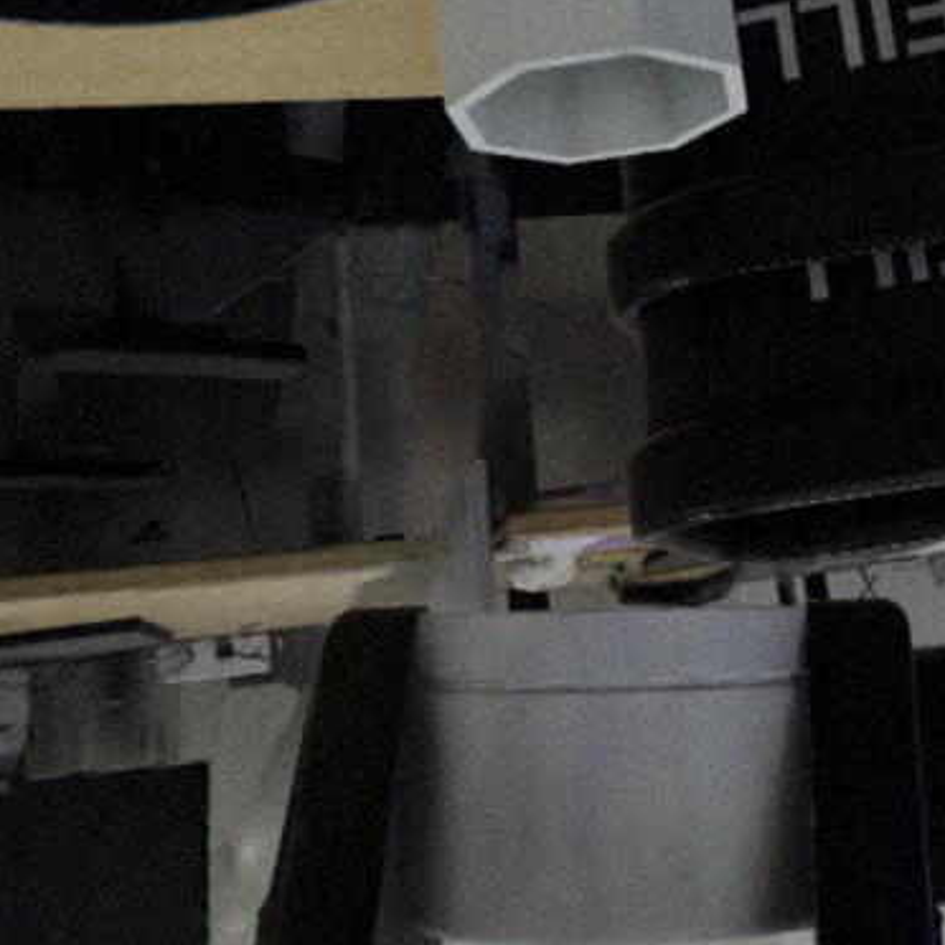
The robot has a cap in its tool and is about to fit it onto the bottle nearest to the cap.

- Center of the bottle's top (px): (600, 110)
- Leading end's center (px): (621, 607)
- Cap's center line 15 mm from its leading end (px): (621, 826)
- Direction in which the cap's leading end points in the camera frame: [-0.02, -0.96, 0.27]

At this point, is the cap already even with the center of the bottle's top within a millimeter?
No
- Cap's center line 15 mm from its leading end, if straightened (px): (644, 825)

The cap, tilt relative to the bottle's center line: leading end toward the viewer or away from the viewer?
Toward

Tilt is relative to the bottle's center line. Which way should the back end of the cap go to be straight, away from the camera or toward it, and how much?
Toward the camera, 4 degrees.

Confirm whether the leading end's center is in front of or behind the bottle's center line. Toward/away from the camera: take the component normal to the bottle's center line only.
Behind

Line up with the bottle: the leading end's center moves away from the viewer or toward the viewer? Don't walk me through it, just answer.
Toward

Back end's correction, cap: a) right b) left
a

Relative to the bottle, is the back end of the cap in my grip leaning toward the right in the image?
No

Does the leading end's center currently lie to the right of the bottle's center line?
No

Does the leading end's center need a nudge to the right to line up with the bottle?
Yes
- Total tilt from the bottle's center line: 7°
